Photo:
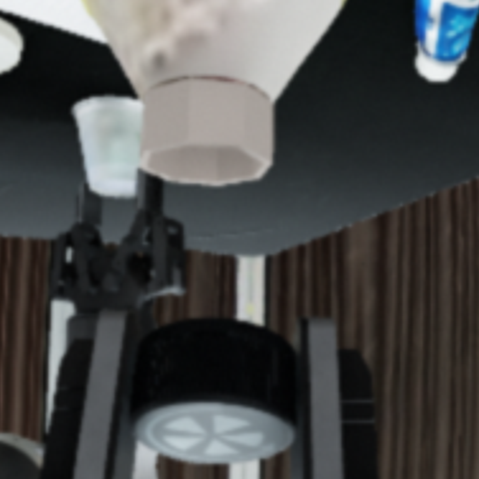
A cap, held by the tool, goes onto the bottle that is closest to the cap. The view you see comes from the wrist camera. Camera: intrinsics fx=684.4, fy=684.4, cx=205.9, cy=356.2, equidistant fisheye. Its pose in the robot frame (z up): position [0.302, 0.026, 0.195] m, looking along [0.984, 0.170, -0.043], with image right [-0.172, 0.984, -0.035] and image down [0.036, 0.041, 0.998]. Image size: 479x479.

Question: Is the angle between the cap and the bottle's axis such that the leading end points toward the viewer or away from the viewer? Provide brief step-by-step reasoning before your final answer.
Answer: If it were straight, the cap would be seen about 88° from end-on
It's seen about 61° from end-on
Its rear end leans 88 - 61 = 27° toward the viewer, so its leading end points away from the viewer
=> away

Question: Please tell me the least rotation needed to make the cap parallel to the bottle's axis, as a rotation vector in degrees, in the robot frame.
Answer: [-6, 27, 0]

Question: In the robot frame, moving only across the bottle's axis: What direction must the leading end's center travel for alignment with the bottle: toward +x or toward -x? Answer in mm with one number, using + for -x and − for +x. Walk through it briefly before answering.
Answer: Move to the right ≈ -3.6 mm, along [-0.17, 0.99, 0.00]
Move away from the viewer ≈ -9.6 mm, along [0.99, 0.17, 0.00]
x: -3.6 × -0.17 + -9.6 × 0.99 = -8.9 mm
=> 8.9

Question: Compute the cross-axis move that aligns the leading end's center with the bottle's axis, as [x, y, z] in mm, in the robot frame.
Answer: [-8.9, -5.2, 0.0]

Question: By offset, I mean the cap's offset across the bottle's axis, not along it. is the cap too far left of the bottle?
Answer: no

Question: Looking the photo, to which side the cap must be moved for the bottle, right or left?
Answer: Left

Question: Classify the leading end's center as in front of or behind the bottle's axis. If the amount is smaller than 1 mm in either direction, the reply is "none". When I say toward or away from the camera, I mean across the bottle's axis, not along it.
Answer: behind

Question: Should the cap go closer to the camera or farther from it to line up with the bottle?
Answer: Closer
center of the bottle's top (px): [204, 165]
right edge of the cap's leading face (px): [296, 364]
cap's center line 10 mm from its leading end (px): [213, 406]
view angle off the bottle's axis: 72°
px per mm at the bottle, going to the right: 5.3
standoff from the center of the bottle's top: 36.4 mm
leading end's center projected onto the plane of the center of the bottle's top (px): [221, 180]
